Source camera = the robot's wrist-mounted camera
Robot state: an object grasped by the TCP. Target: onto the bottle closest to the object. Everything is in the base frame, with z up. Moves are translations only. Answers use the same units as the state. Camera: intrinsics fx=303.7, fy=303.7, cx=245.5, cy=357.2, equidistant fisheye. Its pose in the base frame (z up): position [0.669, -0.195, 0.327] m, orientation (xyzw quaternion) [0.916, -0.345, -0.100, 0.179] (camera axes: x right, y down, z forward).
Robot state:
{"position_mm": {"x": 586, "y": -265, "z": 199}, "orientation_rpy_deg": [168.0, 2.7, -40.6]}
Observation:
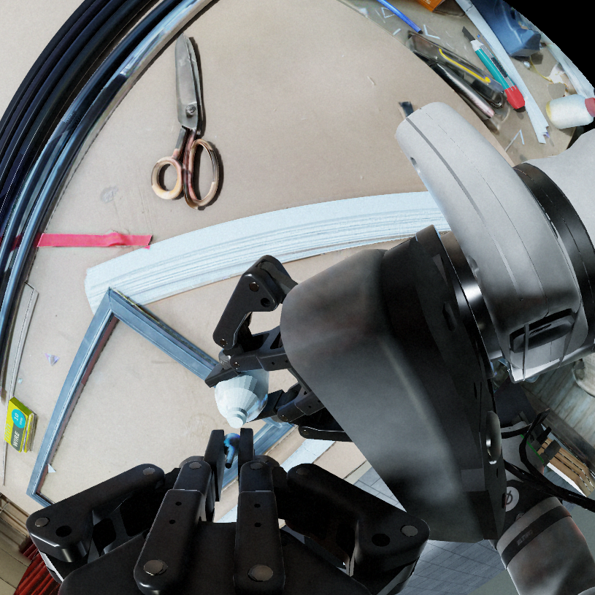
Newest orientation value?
[168.0, 2.7, -40.6]

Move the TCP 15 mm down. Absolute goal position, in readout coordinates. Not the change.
{"x": 586, "y": -265, "z": 184}

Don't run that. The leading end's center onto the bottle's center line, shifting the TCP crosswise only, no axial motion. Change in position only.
{"x": -4, "y": -4, "z": 0}
